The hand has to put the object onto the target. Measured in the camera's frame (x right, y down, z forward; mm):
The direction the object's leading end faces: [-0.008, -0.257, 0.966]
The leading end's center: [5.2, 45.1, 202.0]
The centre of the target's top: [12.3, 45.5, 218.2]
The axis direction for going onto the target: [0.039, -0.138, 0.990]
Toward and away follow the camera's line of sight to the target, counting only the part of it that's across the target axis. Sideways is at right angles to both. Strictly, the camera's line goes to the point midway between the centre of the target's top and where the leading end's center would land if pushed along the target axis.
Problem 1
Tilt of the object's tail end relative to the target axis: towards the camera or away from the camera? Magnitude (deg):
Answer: 7.0 degrees away
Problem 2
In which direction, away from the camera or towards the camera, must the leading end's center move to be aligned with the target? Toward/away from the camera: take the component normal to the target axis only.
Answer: away
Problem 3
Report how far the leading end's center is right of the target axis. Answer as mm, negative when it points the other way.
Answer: -6
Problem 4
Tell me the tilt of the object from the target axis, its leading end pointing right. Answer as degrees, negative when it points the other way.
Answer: -2.6
